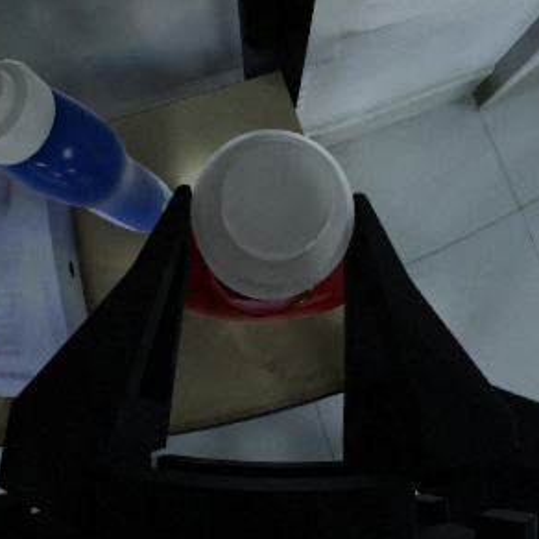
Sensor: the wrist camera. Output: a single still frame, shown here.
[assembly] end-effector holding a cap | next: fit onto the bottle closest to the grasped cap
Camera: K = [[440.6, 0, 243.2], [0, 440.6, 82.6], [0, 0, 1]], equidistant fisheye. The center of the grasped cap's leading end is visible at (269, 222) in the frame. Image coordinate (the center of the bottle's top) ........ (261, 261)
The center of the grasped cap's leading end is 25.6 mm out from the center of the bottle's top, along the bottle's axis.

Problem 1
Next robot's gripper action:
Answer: Tilt the cap's upper end 4 degrees toward the bottom of the picture, pivoting on its leading end. Shift the cap 2.7 mm left and 11.3 mm toward the bottom of the picture. Then guide it straight on.
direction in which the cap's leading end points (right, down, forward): [0.01, 0.49, 0.87]
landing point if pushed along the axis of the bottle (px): (268, 230)
